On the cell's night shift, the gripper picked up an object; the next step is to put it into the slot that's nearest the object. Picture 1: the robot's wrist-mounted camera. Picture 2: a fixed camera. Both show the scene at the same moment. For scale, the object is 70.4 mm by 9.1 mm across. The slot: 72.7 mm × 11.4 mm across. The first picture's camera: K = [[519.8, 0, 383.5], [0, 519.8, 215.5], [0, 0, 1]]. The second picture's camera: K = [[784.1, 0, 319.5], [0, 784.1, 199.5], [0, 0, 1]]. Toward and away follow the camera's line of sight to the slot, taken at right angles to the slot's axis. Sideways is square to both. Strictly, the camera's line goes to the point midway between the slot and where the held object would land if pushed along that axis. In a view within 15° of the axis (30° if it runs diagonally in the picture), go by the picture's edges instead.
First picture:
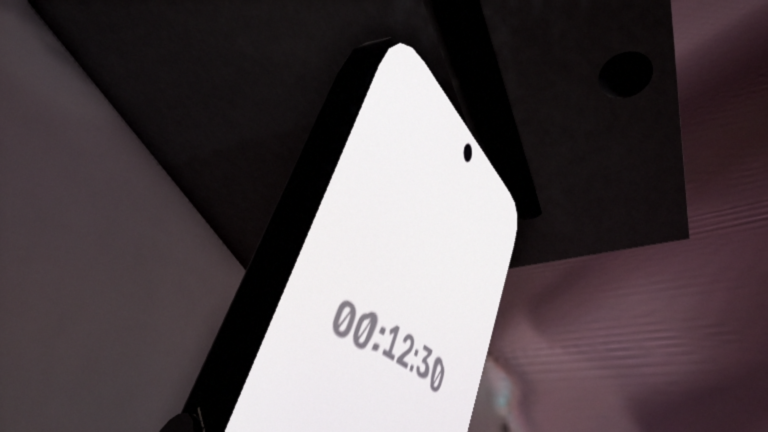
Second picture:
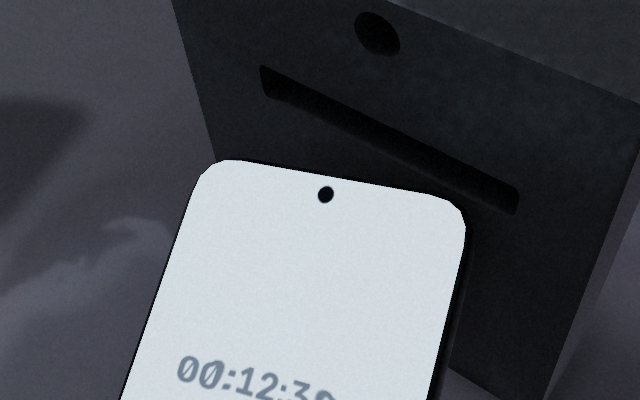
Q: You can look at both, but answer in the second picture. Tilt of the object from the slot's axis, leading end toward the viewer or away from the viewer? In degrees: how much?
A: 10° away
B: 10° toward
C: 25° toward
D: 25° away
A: B
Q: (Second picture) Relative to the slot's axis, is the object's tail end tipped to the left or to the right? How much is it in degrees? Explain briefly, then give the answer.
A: Leading end at (338, 178)
50 mm back along its center line: (276, 384)
If it were straight, that would be at (198, 334)
The difference has a component of 94.7 px to the right
At about 4.63 px/mm, that's 94.7 / 4.63 = 20.5 mm
Its tail end leans asin(20.5 / 50) = 24° that way, so its leading end points to the left
=> 24° right
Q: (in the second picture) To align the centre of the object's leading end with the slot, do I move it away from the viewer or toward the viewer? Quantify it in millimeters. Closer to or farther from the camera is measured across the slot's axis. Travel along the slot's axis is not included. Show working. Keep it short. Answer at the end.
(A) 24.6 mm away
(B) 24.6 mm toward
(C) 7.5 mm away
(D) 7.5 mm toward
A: The second picture: leading end at (338, 178), slot at (378, 137)
The first picture: leading end at (456, 132), slot at (487, 114)
Let g be the gap along the axis, d the offset away from the second picture's camera, and s the offset to the right in the second picture
s ≈ -0.8 mm
In the second picture it looks 13.6 mm out along the axis: 0.84 g + 0.54 d = 13.6
In the first picture it looks -7.2 mm across the axis (right is positive): -0.98 d - 0.19 s = -7.2
Solving: g = 11.4 mm, d = 7.5 mm
=> D
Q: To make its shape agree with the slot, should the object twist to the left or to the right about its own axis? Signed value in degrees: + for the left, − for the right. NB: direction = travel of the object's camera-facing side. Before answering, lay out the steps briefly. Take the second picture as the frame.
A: Across its leading end, its midline runs from (229, 158) to (460, 200)
Matched to the slot, that would run from (226, 155) to (461, 203)
So it's rolled about 4° to the left
=> -4
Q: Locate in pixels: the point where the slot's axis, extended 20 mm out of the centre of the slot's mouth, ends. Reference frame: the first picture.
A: (487, 161)
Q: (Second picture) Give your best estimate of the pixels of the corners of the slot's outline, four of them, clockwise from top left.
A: (257, 62), (520, 190), (514, 221), (263, 94)
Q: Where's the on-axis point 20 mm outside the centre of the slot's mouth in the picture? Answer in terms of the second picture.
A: (328, 193)
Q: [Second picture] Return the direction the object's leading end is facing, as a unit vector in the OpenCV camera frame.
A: [0.28, -0.93, 0.26]
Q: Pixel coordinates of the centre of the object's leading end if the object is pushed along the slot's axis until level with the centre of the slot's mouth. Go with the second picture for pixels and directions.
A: (365, 147)
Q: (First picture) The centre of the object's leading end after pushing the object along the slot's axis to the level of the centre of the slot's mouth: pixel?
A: (458, 107)
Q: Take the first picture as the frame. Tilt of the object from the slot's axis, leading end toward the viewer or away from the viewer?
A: Toward
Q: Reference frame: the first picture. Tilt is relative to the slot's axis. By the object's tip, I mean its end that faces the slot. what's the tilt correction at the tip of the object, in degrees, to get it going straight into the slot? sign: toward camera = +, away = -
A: -23°
